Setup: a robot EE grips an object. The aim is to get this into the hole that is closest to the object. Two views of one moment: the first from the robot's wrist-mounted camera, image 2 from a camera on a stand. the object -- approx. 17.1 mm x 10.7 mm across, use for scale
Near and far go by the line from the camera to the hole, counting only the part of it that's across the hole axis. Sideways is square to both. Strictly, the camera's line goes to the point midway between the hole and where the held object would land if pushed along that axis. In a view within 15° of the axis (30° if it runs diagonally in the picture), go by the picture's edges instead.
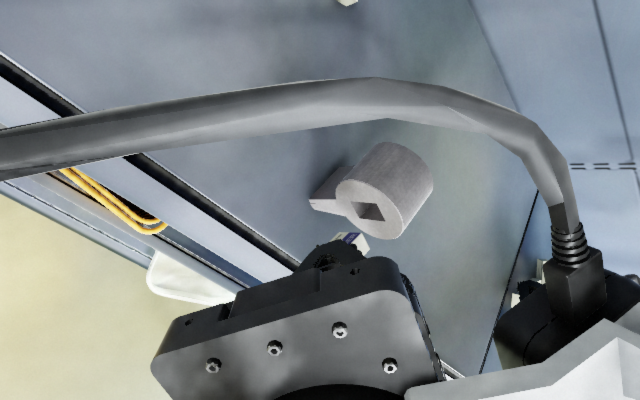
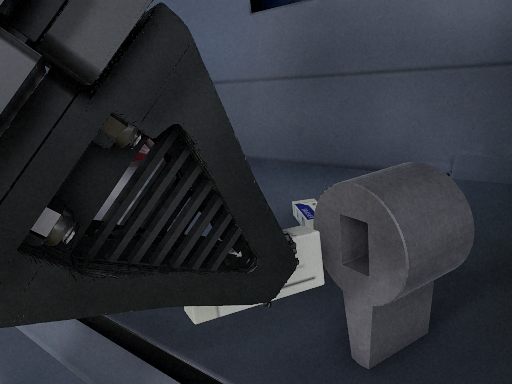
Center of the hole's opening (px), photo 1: (367, 211)
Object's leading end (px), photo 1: (354, 240)
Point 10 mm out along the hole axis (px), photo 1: (357, 223)
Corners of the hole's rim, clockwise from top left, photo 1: (349, 201), (376, 203), (385, 221), (359, 218)
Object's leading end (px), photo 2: (313, 254)
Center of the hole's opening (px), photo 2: (354, 244)
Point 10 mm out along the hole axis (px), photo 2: (332, 253)
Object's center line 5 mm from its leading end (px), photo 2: (299, 257)
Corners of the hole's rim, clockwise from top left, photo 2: (339, 213), (367, 222), (369, 277), (342, 264)
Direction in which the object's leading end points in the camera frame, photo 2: [0.90, -0.18, 0.39]
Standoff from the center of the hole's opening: 19.8 mm
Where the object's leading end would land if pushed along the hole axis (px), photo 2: (358, 236)
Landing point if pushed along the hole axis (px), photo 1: (374, 214)

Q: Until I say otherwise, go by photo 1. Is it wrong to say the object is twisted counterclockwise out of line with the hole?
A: No

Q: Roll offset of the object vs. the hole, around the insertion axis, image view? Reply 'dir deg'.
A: ccw 6

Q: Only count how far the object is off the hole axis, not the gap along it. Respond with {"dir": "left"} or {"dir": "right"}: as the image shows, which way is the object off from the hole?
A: {"dir": "right"}

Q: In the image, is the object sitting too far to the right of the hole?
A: Yes

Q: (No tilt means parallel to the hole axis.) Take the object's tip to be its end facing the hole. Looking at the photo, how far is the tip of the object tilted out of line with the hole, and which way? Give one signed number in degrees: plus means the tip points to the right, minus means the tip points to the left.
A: 5°

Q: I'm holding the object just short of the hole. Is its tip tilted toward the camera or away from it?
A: Away from the camera.

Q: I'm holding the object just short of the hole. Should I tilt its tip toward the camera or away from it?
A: Toward the camera.

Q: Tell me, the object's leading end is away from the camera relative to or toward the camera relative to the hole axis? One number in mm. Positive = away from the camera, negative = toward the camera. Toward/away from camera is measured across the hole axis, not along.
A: -1.6

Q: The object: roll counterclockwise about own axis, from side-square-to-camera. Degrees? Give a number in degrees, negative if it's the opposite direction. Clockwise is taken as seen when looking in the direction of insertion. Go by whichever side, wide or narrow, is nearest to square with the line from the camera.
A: -31

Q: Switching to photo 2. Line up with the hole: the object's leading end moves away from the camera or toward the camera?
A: Away
